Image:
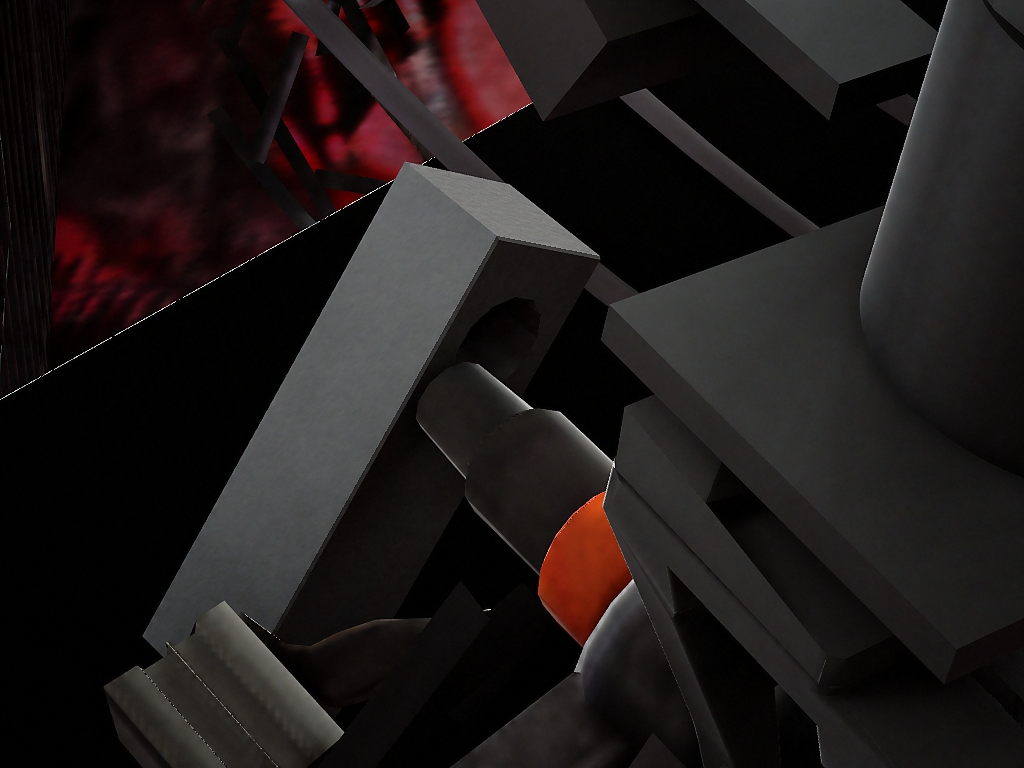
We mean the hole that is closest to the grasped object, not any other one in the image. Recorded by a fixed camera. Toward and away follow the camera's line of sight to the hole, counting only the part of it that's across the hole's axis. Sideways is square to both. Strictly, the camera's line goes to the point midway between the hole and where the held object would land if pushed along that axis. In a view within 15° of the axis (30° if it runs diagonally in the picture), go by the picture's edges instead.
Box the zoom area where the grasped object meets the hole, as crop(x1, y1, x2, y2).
crop(320, 200, 700, 580)
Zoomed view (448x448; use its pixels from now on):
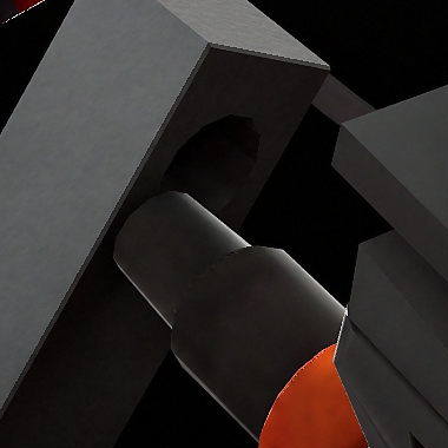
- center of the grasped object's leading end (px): x=153, y=231
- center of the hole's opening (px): x=208, y=171
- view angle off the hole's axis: 57°
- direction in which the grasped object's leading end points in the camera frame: [-0.60, -0.57, 0.56]
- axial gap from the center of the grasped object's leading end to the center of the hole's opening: 2.4 mm
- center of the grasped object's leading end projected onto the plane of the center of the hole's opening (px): x=142, y=222
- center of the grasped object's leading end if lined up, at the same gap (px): x=219, y=180
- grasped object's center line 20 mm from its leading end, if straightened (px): x=248, y=313

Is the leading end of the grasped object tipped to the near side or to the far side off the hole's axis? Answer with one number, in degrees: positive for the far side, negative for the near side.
+2

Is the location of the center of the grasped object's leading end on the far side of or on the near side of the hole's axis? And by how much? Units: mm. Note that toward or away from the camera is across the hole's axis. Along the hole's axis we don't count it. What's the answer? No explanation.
4.5 mm to the near side

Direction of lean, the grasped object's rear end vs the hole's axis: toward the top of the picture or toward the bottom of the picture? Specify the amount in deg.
3° down

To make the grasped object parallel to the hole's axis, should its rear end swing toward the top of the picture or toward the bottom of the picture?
up
